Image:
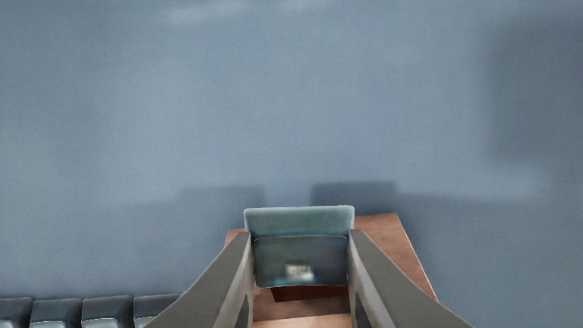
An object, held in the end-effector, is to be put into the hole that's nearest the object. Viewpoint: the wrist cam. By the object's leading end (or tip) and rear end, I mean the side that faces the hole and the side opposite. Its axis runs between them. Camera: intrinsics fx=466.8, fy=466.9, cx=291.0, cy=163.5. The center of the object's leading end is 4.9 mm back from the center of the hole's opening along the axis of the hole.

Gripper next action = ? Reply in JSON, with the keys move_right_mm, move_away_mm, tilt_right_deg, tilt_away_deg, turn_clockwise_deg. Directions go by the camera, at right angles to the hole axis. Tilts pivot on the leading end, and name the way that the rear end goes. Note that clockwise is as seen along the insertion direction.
{"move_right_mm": 5.2, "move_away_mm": 3.1, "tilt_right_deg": -5, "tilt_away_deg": 3, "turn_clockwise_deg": 0}
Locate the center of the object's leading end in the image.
(300, 276)
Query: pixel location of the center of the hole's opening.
(321, 283)
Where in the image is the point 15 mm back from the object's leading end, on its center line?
(299, 225)
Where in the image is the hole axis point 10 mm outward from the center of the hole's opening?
(318, 250)
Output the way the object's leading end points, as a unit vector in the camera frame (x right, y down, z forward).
[0.03, 0.92, 0.38]
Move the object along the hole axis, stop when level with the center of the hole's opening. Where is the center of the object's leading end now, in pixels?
(302, 292)
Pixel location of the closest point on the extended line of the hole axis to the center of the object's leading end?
(320, 267)
